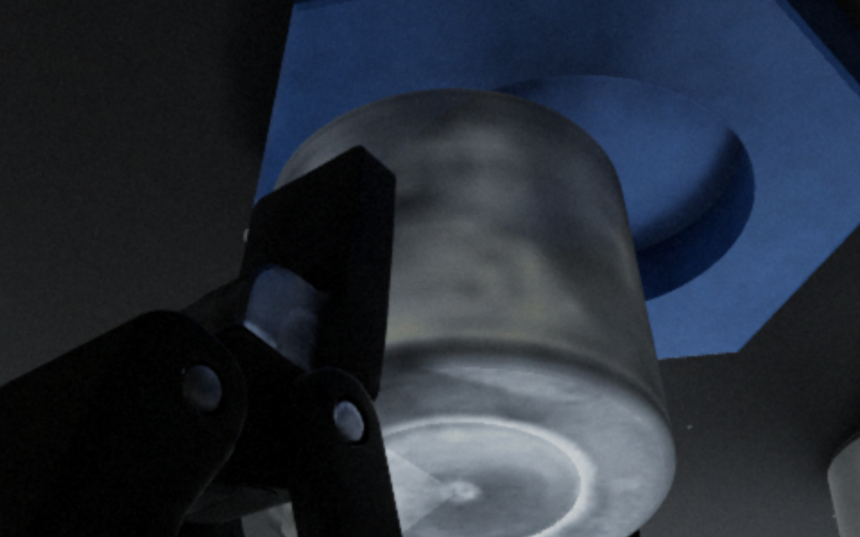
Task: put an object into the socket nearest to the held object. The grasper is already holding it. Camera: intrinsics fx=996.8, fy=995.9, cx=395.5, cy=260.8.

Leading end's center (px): (432, 228)
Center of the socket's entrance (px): (553, 210)
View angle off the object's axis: 45°
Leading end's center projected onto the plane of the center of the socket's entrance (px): (434, 202)
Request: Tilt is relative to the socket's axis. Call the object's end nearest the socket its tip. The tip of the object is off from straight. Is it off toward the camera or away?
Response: away
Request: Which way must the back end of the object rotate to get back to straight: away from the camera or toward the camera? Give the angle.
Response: Away from the camera, 4°
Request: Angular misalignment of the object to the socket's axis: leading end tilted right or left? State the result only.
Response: Left
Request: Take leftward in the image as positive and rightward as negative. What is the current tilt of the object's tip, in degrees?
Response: 4°
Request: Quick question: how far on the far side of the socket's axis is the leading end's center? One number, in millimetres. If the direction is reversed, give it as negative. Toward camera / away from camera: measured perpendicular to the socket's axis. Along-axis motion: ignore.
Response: -2
